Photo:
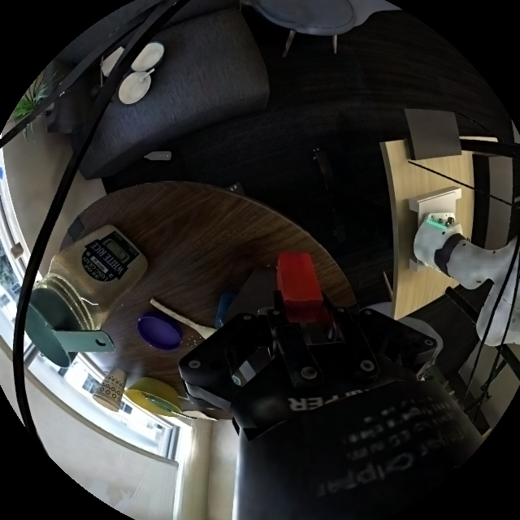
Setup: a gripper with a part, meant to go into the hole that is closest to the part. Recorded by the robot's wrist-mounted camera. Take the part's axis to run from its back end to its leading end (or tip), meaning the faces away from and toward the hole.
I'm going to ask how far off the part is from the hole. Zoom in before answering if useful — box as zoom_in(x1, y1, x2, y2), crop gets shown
zoom_in(220, 230, 360, 370)
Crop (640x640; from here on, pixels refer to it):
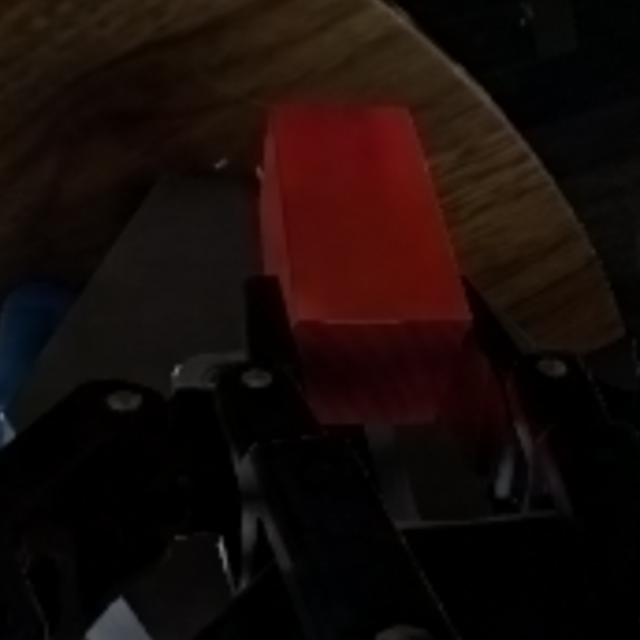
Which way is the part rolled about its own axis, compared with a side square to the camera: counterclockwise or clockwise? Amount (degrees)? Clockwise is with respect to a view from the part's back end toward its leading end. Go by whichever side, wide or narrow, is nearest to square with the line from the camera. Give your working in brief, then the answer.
Across its leading end, its midline runs from [266, 304] to [408, 304]
Square to the camera, that would run from [268, 290] to [409, 319]
So it's rolled about 15° counterclockwise
Final answer: Counterclockwise, 15°
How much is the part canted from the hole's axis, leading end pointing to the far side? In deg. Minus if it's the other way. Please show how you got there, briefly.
Leading end at [338, 305]
20 mm back along its center line: [353, 233]
If it were straight, that would be at [353, 221]
The difference has a component of 10.7 px to the near side
At about 2.66 px/mm, that's 10.7 / 2.66 = 4.0 mm
Its back end leans asin(4.0 / 20) = 12° that way, so its leading end points to the far side
Final answer: 12
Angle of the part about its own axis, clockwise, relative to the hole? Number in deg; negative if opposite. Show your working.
Across its leading end, its midline runs from [266, 304] to [408, 304]
Matched to the hole, that would run from [266, 306] to [408, 303]
So it's rolled about 1° clockwise
Final answer: 1
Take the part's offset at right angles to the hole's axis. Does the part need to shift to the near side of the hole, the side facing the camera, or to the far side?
near
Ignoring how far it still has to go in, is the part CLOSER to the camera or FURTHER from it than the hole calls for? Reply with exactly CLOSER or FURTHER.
FURTHER
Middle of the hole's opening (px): [319, 418]
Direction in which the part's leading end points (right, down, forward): [-0.02, 0.79, 0.61]
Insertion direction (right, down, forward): [-0.05, 0.90, 0.44]
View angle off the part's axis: 43°
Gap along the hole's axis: 26.6 mm
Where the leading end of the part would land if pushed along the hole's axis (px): [320, 401]
